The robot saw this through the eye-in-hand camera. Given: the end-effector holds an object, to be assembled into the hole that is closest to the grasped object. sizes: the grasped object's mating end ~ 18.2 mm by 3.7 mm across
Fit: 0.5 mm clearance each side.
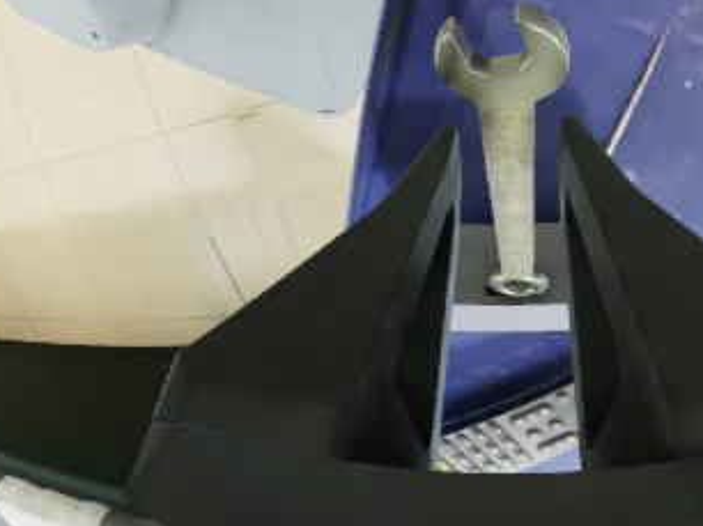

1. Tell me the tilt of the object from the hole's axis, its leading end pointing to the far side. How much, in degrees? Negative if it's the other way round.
+10
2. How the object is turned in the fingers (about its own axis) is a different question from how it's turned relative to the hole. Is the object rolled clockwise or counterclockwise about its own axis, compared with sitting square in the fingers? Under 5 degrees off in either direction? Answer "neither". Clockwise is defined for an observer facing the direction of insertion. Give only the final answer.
neither
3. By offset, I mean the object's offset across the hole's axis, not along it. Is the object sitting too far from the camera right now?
No
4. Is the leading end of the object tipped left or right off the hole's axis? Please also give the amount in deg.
Right, 1 degree
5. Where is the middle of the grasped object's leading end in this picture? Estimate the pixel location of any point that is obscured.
(519, 292)
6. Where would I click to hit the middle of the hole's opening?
(513, 290)
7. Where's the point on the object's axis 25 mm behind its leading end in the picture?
(517, 264)
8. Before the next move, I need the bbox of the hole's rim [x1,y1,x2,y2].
[484, 284, 542, 296]
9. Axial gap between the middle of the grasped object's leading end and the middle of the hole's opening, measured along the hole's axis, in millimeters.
2.4 mm
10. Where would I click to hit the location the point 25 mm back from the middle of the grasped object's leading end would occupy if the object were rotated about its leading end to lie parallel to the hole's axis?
(517, 251)
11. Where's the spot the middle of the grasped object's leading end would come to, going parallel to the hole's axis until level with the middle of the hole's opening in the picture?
(519, 295)
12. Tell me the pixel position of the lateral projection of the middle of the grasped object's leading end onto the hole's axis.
(513, 286)
